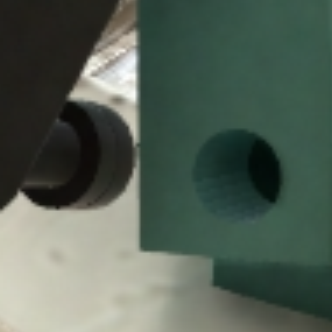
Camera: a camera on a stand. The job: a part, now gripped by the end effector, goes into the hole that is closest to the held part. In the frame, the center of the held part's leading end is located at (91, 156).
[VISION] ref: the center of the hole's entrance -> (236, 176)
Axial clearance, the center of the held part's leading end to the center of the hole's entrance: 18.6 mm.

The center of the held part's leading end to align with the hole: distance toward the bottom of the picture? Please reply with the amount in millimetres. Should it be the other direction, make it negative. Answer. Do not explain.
4.2
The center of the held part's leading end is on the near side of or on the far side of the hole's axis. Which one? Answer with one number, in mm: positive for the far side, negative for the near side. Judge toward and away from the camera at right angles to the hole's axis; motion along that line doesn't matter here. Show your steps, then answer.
Leading end at (91, 156), hole at (236, 176)
Gap along the axis ≈ 18.6 mm
Pushed straight in, it lands at (183, 147)
Its miss has a component of 47.6 px to the far side
Scale that way ≈ 8.05 px/mm
Offset = 47.6 / 8.05 = 5.9 mm
Answer: 5.9
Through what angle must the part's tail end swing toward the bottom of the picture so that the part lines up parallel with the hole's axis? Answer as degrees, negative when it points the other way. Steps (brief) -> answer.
Leading end at (91, 156)
10 mm back along its center line: (24, 150)
If it were straight, that would be at (22, 162)
The difference has a component of 11.2 px toward the top of the picture
At about 12.25 px/mm, that's 11.2 / 12.25 = 0.9 mm
Its tail end leans asin(0.9 / 10) = 5° that way, so its leading end points toward the bottom of the picture
Answer: 5
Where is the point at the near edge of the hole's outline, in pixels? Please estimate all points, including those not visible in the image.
(281, 169)
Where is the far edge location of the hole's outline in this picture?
(193, 182)
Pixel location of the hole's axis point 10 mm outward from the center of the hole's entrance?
(196, 185)
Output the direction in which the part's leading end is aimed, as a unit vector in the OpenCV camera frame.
[0.43, 0.18, 0.88]
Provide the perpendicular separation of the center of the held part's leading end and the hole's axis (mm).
7.2 mm
